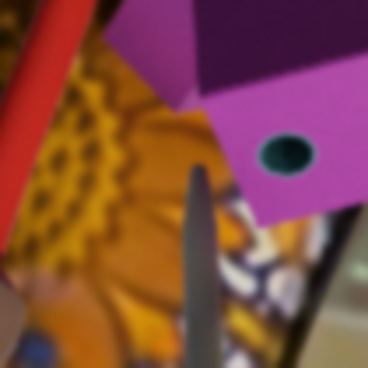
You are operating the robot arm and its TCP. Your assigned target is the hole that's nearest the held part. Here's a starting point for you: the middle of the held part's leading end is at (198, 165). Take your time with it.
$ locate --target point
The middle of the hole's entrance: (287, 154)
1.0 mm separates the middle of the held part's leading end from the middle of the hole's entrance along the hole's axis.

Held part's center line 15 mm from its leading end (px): (201, 247)
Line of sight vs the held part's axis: 34°
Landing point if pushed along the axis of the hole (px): (198, 159)
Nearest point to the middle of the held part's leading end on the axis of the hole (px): (287, 161)
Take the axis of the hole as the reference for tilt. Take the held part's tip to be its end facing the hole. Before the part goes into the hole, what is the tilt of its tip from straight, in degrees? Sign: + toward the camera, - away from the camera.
-10°
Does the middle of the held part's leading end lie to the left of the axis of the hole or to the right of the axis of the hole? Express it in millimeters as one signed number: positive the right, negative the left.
-9.8
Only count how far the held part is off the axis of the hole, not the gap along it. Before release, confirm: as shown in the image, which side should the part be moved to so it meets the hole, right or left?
Right
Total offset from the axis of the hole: 9.8 mm
